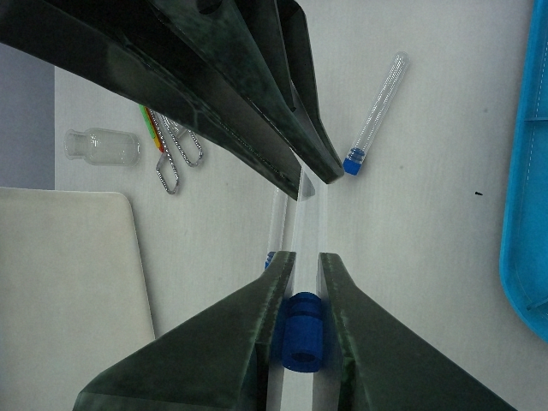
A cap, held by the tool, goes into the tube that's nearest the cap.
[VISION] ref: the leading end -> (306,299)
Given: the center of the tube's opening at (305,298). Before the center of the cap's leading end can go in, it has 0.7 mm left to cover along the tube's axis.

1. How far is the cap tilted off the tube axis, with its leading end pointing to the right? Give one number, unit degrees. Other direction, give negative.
-1

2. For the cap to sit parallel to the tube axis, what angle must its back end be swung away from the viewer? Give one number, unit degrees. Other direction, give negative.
-5

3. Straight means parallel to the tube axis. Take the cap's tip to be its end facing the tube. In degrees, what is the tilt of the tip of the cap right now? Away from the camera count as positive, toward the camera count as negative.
-5°
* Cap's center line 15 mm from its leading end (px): (303,350)
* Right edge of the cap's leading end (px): (324,301)
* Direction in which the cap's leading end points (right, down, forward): [0.11, -0.65, 0.75]
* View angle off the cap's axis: 55°
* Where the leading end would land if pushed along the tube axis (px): (306,297)
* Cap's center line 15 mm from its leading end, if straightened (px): (302,347)
